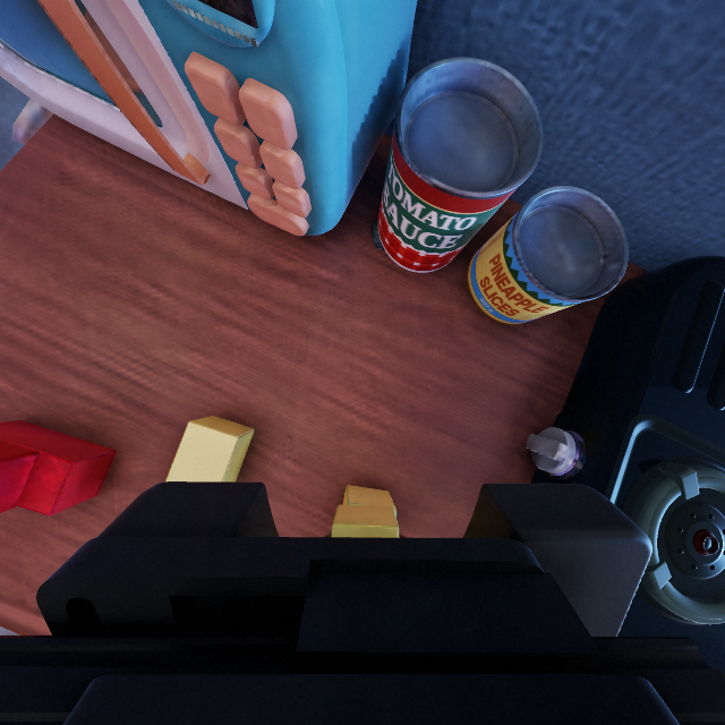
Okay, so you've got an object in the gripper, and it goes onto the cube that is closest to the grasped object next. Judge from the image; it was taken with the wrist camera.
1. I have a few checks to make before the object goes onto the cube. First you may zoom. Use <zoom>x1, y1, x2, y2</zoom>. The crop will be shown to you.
<zoom>290, 460, 420, 590</zoom>
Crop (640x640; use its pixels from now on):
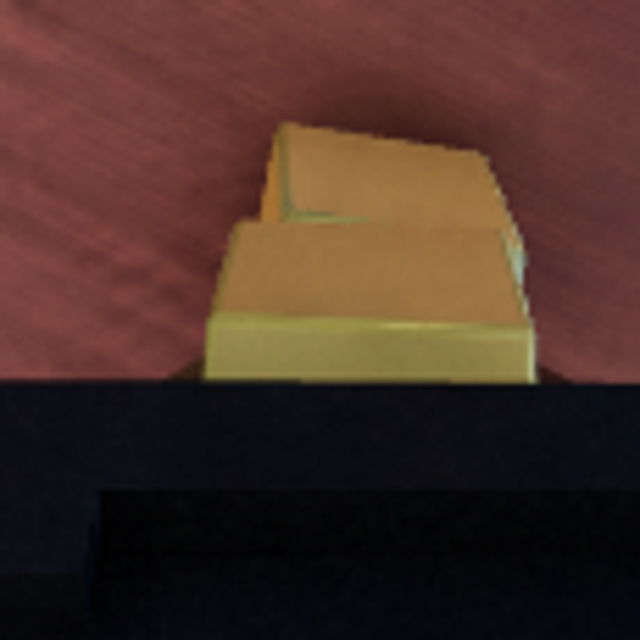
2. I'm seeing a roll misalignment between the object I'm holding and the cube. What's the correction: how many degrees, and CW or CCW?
8° CW
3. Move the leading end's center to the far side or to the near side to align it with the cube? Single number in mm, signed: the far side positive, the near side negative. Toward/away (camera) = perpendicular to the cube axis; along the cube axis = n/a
3.1
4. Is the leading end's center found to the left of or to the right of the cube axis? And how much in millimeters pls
2.1 mm left
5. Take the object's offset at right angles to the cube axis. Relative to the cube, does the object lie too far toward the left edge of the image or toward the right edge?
It lies too far toward the left edge.
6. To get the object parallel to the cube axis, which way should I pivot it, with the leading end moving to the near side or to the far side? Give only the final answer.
near side
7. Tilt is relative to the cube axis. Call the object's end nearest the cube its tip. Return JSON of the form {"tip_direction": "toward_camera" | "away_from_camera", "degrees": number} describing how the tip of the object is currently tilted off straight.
{"tip_direction": "away_from_camera", "degrees": 7}
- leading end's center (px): [364, 364]
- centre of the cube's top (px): [383, 363]
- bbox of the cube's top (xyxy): [232, 209, 529, 518]
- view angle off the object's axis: 20°
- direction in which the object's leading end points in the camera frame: [0.00, 0.19, 0.98]
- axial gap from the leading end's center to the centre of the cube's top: 5.4 mm
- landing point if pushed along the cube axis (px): [360, 338]
